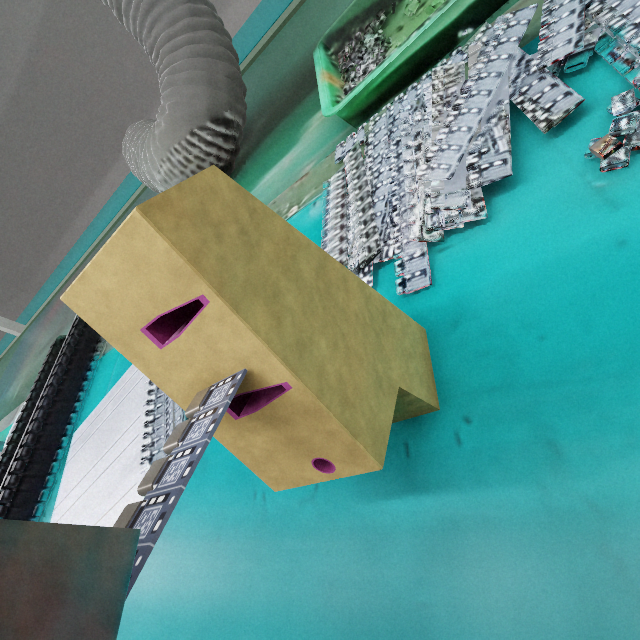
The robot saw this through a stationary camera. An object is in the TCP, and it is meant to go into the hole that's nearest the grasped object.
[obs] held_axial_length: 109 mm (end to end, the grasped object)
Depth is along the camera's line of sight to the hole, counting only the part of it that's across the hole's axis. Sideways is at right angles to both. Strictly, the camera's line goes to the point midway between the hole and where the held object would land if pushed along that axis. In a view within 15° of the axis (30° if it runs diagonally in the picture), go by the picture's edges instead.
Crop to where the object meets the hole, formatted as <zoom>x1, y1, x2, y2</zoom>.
<zoom>120, 280, 380, 540</zoom>
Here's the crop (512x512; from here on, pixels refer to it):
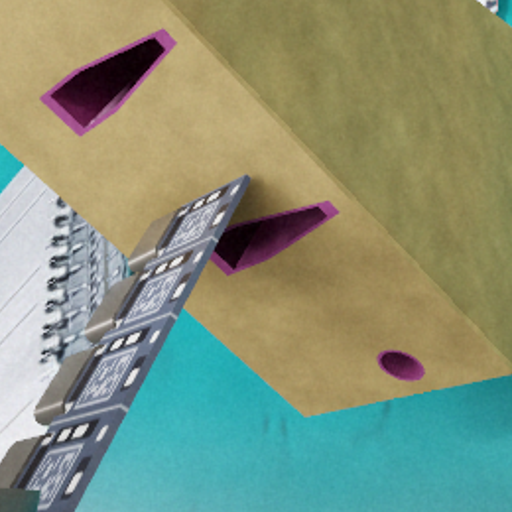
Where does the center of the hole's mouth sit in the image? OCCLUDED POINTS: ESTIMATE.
[267, 234]
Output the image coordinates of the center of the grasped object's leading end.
[205, 197]
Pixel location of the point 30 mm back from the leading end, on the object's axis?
[91, 397]
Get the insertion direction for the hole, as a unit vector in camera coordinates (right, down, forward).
[0.29, -0.57, 0.77]
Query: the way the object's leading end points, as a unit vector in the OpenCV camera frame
[0.24, -0.62, 0.75]
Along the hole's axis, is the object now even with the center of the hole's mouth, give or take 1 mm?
Yes
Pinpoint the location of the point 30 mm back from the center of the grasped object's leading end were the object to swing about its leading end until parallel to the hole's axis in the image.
[74, 386]
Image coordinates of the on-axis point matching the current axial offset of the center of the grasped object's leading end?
[266, 238]
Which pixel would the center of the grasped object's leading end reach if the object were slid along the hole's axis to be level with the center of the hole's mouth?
[207, 194]
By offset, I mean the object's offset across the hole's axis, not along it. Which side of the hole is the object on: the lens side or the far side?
the lens side
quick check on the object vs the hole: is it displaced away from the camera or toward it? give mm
toward the camera, 1 mm
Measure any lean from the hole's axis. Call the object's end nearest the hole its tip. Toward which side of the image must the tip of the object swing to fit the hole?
Right
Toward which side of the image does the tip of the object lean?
Left
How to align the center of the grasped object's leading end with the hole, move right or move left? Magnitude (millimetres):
Right, 10 mm
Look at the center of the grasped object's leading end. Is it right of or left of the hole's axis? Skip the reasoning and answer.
Left
